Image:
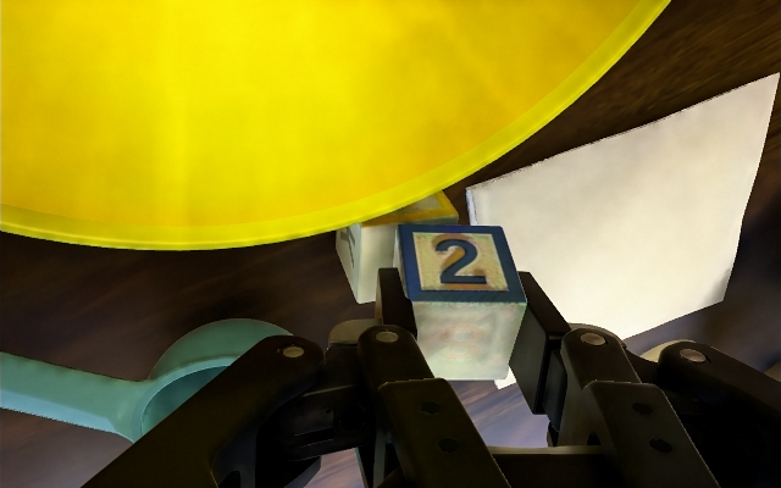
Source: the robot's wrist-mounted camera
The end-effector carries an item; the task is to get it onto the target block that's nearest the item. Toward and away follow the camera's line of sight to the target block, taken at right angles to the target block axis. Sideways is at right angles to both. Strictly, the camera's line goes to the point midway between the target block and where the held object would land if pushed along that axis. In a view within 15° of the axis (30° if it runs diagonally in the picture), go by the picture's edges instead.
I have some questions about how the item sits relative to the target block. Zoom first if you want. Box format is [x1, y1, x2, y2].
[320, 160, 580, 420]
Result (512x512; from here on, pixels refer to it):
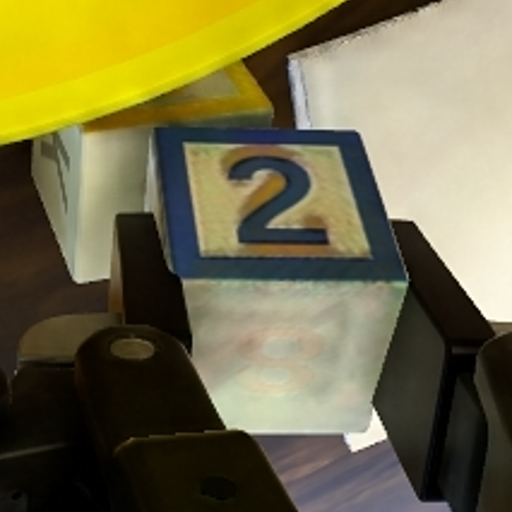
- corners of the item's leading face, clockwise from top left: [150, 122], [362, 125], [327, 277], [137, 277]
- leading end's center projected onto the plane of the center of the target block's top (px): [229, 180]
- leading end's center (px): [244, 204]
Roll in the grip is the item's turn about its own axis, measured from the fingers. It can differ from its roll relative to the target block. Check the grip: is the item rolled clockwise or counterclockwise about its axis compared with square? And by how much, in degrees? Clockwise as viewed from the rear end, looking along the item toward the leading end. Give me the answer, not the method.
1° counterclockwise
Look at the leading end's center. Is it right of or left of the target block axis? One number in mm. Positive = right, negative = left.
8.9
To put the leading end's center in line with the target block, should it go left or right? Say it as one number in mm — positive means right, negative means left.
-8.9
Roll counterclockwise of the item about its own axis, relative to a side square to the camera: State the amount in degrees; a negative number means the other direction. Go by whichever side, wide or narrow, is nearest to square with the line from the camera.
-14
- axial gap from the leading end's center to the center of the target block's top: 6.0 mm
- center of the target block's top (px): [173, 199]
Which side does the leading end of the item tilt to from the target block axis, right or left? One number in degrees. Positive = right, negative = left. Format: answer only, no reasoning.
14
